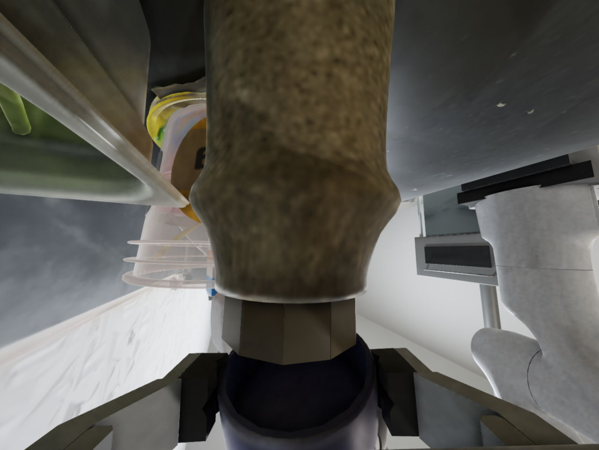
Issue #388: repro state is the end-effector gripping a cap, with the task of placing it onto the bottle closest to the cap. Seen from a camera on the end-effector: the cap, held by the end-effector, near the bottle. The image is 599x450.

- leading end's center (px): (296, 353)
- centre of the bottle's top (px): (291, 325)
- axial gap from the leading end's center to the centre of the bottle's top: 10.0 mm
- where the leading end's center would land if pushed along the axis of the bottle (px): (297, 325)
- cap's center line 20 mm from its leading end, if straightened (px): (295, 411)

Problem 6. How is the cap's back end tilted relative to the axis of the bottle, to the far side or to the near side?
far side

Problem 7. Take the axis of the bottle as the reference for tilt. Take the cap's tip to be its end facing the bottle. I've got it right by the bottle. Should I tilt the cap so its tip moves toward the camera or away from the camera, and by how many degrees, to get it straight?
Tip away from the camera, 10.8°

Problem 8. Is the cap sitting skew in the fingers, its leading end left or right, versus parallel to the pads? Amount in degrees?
left, 4.1°

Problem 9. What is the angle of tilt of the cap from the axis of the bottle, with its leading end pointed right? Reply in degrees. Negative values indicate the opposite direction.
-6.6
